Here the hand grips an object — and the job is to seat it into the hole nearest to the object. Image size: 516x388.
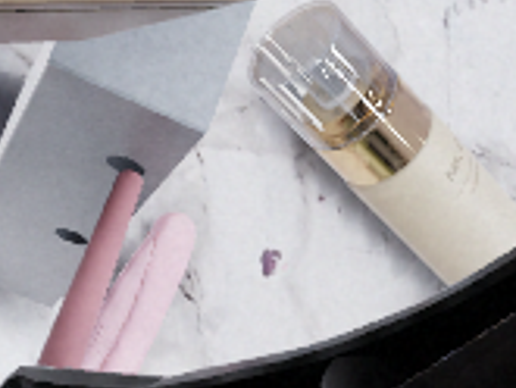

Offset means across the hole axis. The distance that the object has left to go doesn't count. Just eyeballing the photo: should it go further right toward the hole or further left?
It should go further left.
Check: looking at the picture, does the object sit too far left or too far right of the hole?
Too far right
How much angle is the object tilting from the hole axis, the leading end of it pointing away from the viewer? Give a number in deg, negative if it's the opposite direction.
25
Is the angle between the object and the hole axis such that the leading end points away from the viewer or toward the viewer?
away
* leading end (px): (130, 178)
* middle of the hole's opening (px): (125, 166)
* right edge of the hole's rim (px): (144, 173)
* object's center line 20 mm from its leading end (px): (100, 256)
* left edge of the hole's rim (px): (106, 158)
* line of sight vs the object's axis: 43°
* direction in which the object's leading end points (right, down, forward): [0.21, -0.67, 0.72]
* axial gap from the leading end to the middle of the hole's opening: 3.0 mm
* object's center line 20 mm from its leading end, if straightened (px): (90, 281)
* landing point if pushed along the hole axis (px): (136, 163)
